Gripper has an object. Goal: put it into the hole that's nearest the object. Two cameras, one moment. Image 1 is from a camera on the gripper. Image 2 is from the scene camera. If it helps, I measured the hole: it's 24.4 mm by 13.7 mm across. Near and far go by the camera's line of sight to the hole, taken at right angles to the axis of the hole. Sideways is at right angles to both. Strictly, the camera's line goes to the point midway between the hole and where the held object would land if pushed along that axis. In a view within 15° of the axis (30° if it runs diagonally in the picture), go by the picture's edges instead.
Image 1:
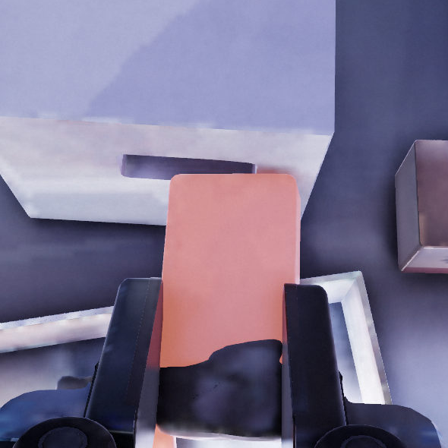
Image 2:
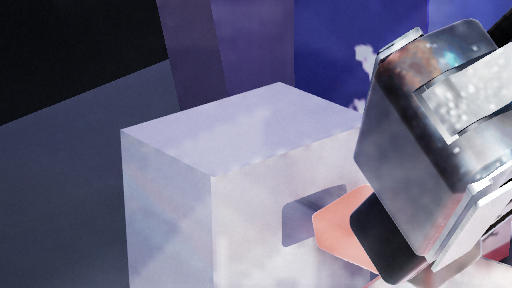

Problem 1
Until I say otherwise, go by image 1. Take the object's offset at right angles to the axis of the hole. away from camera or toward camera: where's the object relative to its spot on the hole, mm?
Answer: away from camera, 1.9 mm

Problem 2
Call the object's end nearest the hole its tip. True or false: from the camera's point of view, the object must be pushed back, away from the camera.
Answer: False

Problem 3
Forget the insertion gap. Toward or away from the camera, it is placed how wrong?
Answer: Too far away from the camera

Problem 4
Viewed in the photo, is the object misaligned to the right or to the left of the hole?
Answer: Right

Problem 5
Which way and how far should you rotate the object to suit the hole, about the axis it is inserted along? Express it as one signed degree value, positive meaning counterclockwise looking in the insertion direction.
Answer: -10°

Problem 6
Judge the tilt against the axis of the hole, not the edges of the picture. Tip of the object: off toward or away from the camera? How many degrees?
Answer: Away, 4°
